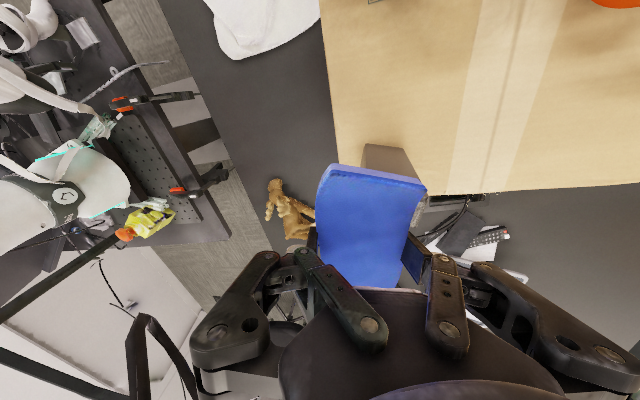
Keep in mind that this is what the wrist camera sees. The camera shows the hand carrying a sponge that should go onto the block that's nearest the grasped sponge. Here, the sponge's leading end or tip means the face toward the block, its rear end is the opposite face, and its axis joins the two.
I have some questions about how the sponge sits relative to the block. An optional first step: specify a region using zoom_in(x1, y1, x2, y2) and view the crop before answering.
zoom_in(280, 140, 470, 330)
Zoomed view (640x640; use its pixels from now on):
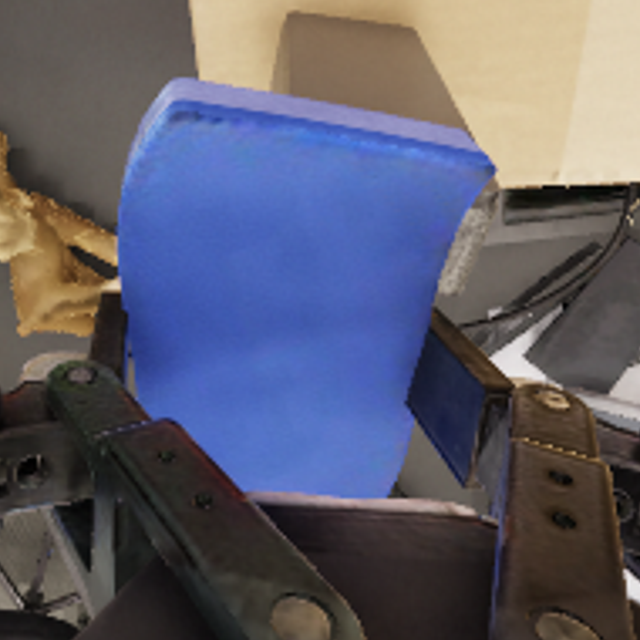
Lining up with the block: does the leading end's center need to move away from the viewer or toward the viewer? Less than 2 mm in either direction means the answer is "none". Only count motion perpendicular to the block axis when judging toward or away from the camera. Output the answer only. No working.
toward
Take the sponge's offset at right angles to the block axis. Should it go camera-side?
Yes.
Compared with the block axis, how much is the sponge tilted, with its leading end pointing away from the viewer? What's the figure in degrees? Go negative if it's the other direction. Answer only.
2
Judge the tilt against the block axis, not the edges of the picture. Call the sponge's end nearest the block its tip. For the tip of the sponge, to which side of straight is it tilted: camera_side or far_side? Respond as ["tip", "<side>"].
["tip", "far_side"]
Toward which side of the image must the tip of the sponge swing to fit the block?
Right
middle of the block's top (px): x=378, y=233
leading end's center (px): x=263, y=310
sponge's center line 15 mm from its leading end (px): x=271, y=350
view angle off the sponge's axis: 37 degrees
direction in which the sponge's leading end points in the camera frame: [0.04, -0.46, 0.89]
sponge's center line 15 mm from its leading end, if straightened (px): x=261, y=353
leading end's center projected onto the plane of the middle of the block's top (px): x=264, y=281
